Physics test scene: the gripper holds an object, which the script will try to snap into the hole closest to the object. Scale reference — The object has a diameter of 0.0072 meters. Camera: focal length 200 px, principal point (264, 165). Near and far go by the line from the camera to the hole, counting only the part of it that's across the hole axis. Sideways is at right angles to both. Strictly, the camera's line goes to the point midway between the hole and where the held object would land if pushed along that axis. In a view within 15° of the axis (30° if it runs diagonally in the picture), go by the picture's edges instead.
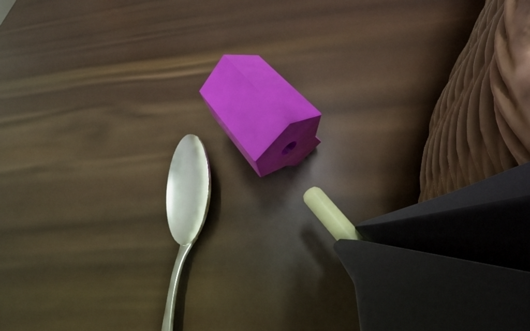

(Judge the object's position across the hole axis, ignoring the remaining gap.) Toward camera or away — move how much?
3.1 mm away from the camera.

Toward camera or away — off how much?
3.1 mm toward the camera.

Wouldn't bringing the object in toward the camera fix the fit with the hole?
No

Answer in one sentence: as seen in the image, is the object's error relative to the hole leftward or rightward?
Its error is leftward.

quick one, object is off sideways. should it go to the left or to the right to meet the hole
to the right

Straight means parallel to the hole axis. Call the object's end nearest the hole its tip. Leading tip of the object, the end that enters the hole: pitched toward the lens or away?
Away
